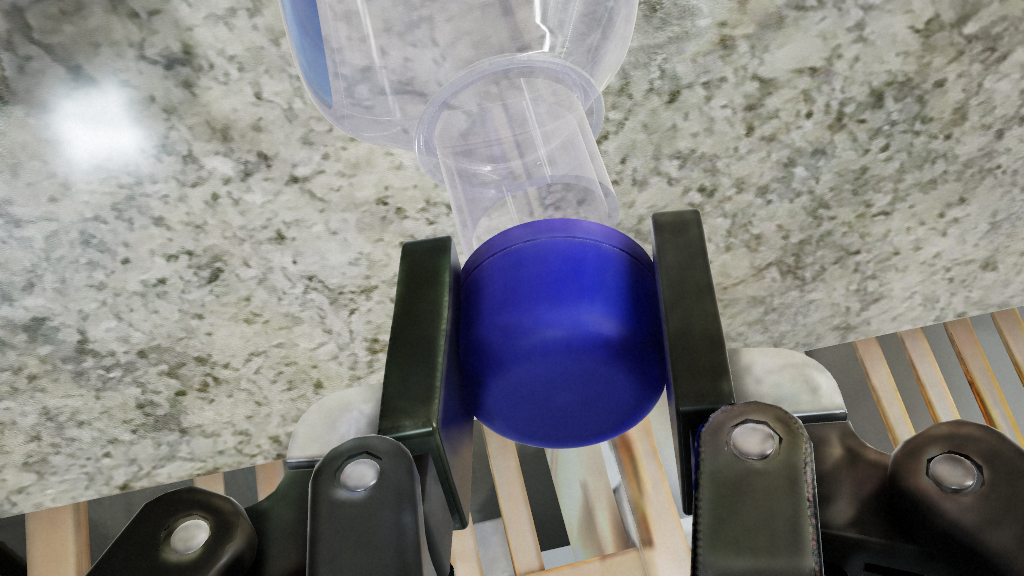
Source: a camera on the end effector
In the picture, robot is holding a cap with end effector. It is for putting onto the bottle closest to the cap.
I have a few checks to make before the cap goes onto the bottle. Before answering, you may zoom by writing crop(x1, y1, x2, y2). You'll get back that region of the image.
crop(280, 80, 650, 450)
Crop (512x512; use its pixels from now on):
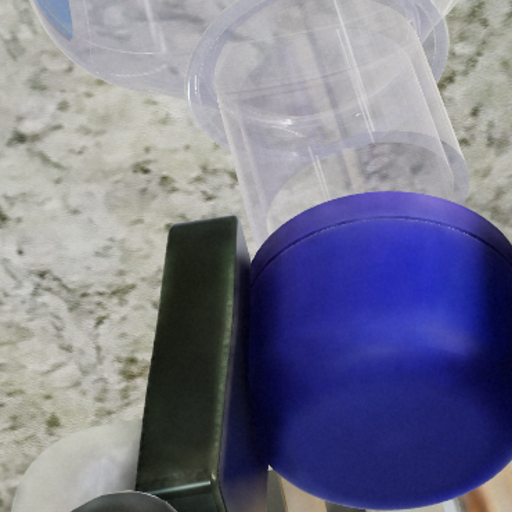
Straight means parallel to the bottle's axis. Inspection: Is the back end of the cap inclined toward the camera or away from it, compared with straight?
The back end is inclined 13° toward the camera.
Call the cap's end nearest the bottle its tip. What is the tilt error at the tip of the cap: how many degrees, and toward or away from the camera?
13° away from the camera
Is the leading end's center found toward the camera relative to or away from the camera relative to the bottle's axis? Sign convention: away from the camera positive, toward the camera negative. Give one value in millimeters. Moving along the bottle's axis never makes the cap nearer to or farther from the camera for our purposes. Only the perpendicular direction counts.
2.6
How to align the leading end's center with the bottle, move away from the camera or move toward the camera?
Toward
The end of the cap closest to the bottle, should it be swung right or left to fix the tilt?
It should be swung left.
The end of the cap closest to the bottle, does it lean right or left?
It leans right.
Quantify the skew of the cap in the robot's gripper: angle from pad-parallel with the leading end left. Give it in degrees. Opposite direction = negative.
0
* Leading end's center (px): (384, 293)
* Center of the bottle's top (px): (361, 207)
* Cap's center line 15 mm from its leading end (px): (389, 399)
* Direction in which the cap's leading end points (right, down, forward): [-0.01, -0.72, 0.70]
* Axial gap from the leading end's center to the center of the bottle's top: 10.2 mm
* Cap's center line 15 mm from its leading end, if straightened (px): (420, 410)
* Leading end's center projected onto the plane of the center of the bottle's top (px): (361, 221)
